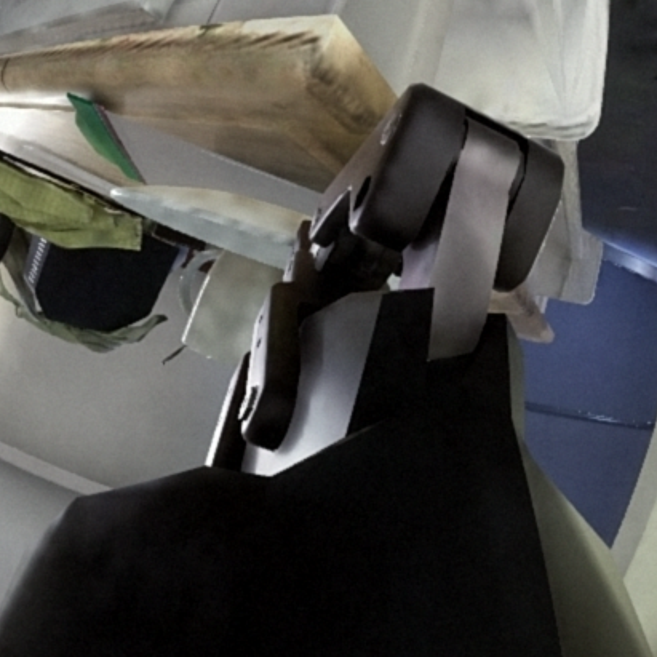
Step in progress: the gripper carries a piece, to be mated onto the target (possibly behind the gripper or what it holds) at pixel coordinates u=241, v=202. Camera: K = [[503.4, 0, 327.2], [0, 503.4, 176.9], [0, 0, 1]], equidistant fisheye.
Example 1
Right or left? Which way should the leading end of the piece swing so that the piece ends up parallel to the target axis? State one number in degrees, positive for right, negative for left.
1

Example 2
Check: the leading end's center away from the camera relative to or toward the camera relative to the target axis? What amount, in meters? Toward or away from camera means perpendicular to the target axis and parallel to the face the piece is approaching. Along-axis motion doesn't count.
Hard to tell from this view: probably between 0.0250 m toward and 0.0030 m toward. A closer look or another angle would help.
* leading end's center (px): (290, 225)
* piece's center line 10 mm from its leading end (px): (283, 244)
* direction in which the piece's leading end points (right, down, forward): [0.30, -0.92, 0.24]
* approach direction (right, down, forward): [0.31, -0.92, 0.24]
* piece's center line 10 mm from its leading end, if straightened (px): (283, 244)
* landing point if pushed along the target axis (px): (292, 217)
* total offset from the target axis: 0.0283 m
